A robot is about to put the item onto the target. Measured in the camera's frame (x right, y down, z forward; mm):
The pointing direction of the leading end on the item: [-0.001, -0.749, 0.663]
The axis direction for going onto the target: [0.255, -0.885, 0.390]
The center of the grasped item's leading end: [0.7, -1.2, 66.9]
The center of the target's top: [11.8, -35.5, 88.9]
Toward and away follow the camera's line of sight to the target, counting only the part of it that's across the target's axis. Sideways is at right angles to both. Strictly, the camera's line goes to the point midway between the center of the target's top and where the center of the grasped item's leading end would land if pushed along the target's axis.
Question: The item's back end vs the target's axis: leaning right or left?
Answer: right
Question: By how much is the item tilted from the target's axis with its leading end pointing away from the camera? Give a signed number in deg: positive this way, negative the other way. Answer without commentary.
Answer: 19.5
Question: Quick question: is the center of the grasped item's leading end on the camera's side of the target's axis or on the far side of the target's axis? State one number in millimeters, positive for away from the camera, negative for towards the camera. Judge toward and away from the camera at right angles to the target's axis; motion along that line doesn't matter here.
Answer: -6.3
